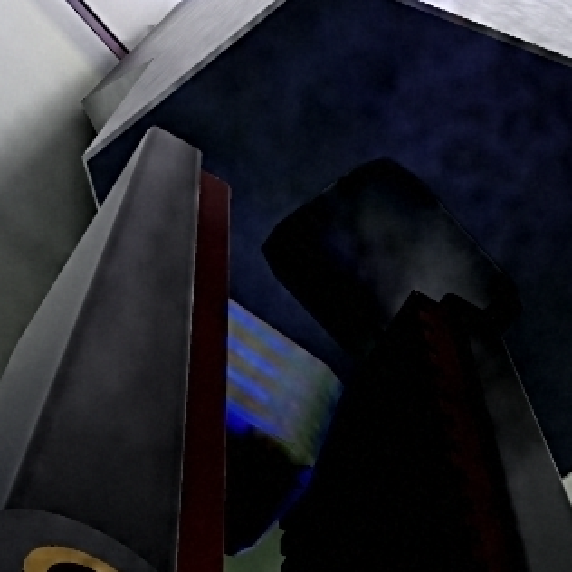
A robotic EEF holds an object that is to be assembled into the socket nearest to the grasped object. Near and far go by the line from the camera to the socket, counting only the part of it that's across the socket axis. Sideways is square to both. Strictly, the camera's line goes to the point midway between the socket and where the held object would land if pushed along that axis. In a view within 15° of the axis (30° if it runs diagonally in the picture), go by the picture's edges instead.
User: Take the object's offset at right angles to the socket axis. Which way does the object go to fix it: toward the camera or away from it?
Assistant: Toward the camera, 3.7 mm.
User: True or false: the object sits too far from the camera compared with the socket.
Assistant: True
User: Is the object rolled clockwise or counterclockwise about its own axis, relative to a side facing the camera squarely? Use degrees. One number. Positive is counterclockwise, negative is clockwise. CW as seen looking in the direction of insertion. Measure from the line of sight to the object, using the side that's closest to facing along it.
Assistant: -11
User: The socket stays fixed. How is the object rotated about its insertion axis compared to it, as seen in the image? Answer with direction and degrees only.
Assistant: counterclockwise 14 degrees
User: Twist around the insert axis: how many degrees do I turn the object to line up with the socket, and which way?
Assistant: 14°, clockwise
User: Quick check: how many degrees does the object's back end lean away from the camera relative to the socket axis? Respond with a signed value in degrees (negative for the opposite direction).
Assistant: 1
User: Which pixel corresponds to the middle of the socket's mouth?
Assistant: (391,278)
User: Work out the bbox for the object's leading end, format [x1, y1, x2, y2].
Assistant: [112, 262, 359, 476]
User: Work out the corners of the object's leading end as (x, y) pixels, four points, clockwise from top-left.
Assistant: (191,262), (359,377), (274,476), (112,367)
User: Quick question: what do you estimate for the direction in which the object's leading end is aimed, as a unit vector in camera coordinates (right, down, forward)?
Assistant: [0.20, -0.46, 0.86]
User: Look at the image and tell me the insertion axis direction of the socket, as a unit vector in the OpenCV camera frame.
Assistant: [0.18, -0.45, 0.87]
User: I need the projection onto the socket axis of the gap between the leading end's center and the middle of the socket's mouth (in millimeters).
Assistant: 18.0 mm
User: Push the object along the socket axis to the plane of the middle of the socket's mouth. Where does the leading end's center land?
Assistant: (282,269)
